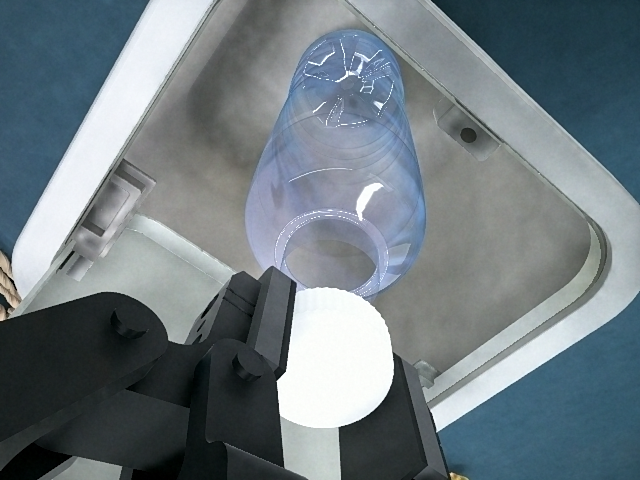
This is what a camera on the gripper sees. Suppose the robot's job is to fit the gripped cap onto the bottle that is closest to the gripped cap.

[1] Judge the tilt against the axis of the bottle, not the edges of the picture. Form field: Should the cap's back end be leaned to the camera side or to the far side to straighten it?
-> The back end should be leaned 11° to the far side.
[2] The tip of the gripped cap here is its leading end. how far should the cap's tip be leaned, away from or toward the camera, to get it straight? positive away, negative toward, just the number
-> -11°
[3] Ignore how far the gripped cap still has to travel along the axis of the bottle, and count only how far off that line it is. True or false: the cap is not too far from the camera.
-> False
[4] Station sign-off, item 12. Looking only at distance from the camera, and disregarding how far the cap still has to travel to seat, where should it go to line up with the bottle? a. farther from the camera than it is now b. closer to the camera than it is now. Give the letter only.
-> b
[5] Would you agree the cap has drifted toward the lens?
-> No
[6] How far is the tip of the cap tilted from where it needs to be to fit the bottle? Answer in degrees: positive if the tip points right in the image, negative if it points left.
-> -3°
